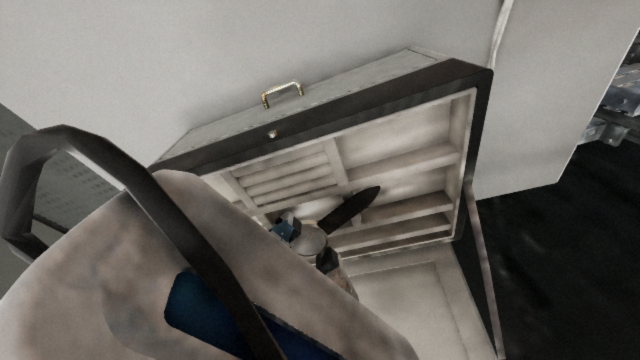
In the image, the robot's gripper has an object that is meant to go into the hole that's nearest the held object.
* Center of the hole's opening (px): (310, 220)
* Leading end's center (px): (307, 235)
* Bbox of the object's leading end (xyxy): [288, 219, 327, 250]
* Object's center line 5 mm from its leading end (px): (307, 239)
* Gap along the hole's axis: 11.1 mm
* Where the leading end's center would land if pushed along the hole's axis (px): (307, 224)
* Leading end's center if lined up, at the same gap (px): (310, 231)

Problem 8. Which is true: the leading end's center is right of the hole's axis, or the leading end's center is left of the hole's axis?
Left

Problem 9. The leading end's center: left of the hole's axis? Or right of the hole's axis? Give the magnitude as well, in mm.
Left, 2.1 mm

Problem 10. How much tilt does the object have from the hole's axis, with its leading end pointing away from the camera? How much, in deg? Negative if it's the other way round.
15

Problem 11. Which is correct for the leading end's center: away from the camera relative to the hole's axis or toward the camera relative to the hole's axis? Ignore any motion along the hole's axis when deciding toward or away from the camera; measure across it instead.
Away
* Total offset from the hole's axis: 6.5 mm
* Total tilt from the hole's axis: 15 degrees
